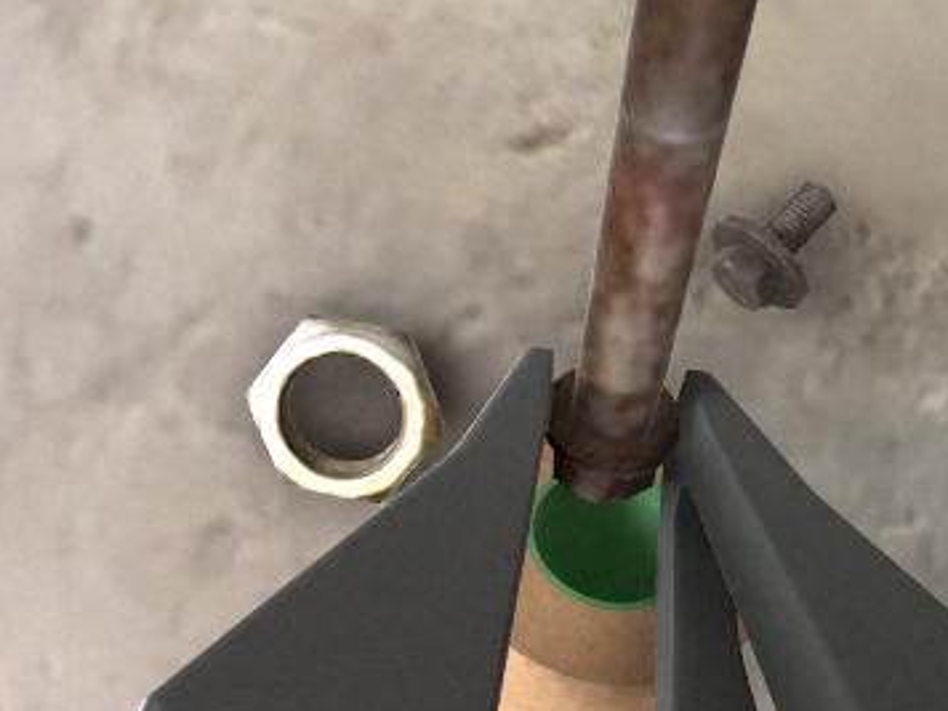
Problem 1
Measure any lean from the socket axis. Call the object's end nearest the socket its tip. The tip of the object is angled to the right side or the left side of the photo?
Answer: It is angled to the right side.

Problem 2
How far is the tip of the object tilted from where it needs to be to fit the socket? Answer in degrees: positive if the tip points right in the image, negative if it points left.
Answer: +4°

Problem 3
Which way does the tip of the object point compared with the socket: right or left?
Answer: Right

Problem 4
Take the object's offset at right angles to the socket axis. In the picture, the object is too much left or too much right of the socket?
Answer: Too much left

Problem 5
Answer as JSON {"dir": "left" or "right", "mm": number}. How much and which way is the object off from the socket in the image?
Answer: {"dir": "left", "mm": 4}
